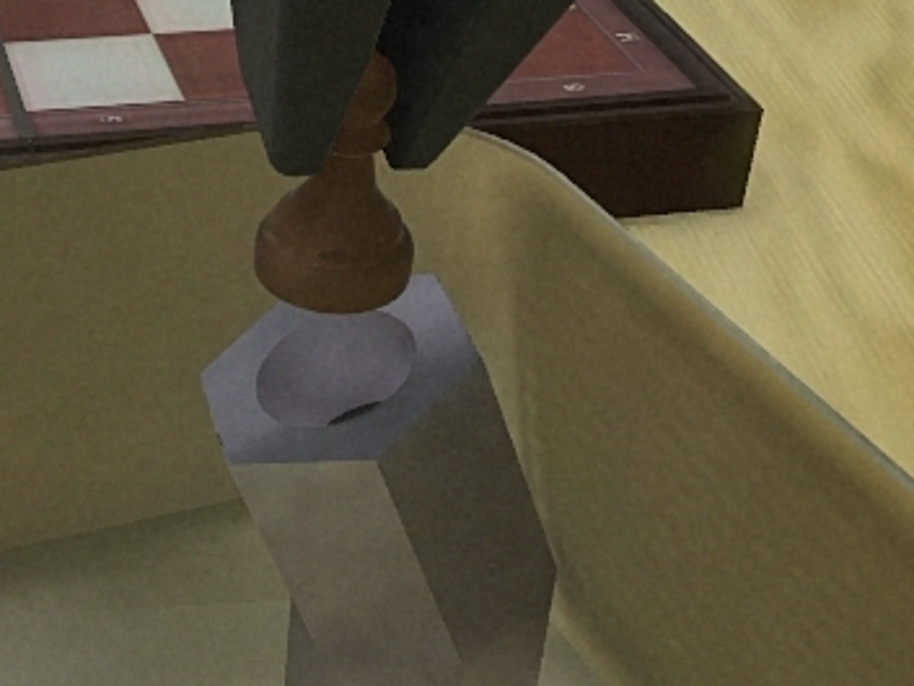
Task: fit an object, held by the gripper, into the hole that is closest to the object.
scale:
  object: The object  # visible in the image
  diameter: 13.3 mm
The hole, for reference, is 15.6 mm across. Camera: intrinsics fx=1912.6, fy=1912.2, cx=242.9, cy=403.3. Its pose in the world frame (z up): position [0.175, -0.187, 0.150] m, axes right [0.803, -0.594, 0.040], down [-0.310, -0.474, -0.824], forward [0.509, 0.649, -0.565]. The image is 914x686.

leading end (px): [331, 272]
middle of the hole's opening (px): [334, 366]
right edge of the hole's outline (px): [413, 333]
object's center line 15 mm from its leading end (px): [348, 112]
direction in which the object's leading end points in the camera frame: [-0.06, 0.80, 0.60]
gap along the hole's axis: 16 mm
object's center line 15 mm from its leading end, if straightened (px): [273, 129]
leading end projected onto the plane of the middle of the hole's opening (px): [387, 410]
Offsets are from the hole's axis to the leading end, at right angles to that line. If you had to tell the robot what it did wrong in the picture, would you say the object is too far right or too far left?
I'd say it's too far right.
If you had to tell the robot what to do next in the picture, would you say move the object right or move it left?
I'd say move it left.
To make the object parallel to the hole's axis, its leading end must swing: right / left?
right
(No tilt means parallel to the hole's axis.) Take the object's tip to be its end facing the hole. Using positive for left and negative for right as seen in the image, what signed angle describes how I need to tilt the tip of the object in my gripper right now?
-23°
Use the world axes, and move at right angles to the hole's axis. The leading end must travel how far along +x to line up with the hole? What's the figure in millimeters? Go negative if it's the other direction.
1
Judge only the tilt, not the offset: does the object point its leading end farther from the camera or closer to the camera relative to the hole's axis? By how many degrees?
0°
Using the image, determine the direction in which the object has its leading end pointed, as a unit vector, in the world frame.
[0.01, 0.05, -1.00]
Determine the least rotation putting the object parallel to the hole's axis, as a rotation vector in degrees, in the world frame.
[-10, -21, -1]
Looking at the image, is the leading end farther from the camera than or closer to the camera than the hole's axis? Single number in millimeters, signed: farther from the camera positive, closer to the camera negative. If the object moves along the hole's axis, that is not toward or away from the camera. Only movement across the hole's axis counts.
-9
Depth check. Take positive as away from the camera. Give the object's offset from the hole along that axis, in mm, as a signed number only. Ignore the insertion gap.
-9
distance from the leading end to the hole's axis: 9 mm
